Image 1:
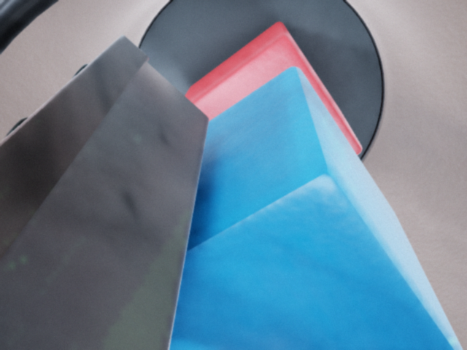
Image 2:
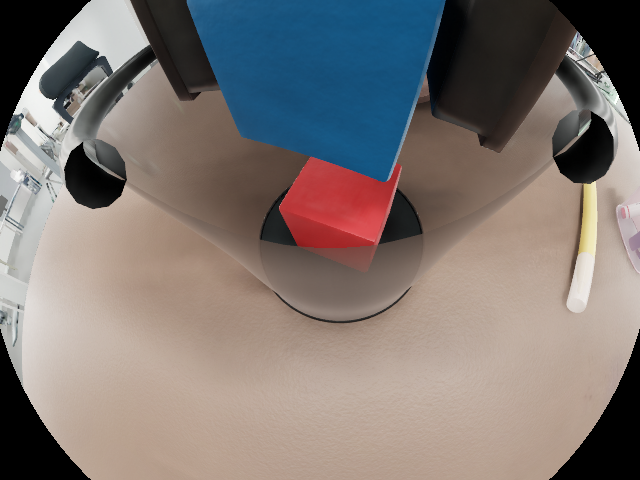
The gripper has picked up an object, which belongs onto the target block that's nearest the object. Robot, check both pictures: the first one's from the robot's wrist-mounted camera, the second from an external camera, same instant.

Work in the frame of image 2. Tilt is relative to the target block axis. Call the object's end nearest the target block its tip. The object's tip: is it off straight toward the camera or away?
Away, by 4.2°.

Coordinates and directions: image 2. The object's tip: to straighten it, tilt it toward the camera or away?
Toward, by 4.2°.

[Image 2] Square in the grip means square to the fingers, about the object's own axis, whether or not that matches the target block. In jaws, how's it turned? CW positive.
+9.9°

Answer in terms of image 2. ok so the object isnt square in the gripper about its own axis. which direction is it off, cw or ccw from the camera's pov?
cw

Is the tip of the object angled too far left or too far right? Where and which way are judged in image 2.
Too far left

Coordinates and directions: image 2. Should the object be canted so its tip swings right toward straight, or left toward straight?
Right

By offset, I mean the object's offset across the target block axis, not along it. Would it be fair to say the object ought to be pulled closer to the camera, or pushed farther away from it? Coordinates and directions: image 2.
pushed
